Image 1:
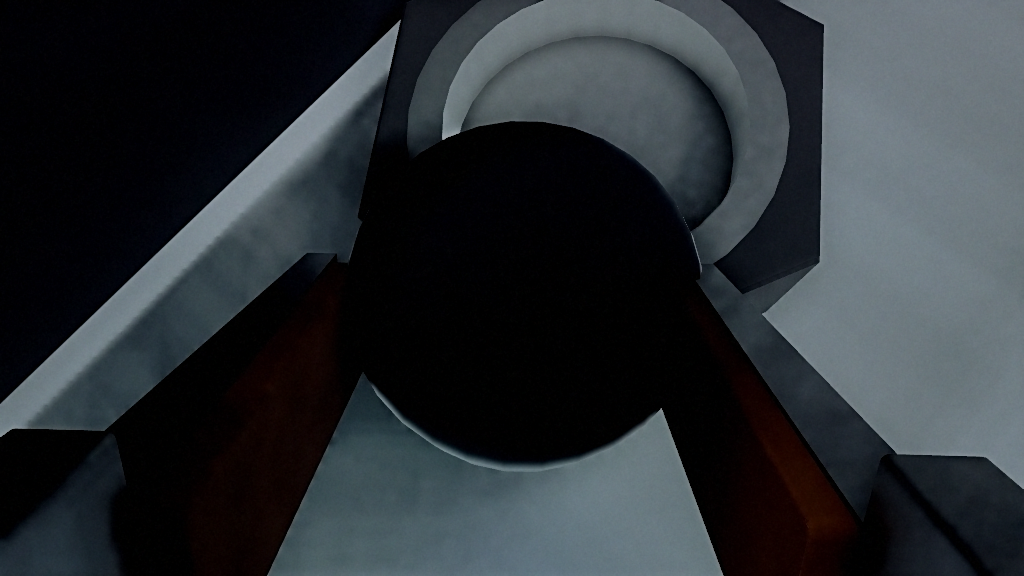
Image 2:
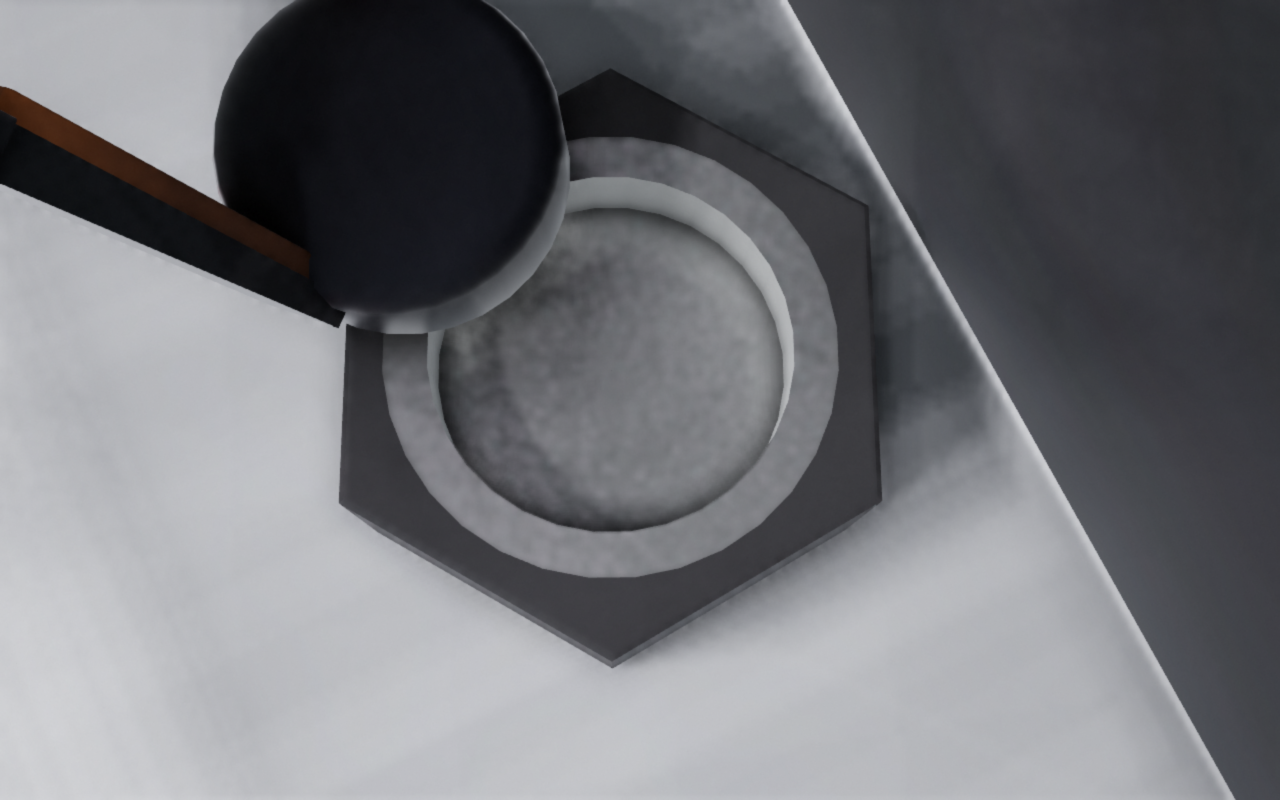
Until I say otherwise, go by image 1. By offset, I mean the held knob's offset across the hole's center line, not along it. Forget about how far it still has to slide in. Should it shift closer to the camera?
No
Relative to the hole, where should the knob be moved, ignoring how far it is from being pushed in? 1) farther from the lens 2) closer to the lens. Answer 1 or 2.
1
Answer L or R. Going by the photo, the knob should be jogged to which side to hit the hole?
R
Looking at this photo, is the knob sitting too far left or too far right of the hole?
It's sitting too far left.
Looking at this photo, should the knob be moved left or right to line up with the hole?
It should be moved right.
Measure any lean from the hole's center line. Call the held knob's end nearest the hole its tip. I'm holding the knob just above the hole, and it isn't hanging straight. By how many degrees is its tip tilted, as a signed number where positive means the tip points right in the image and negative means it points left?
-6°
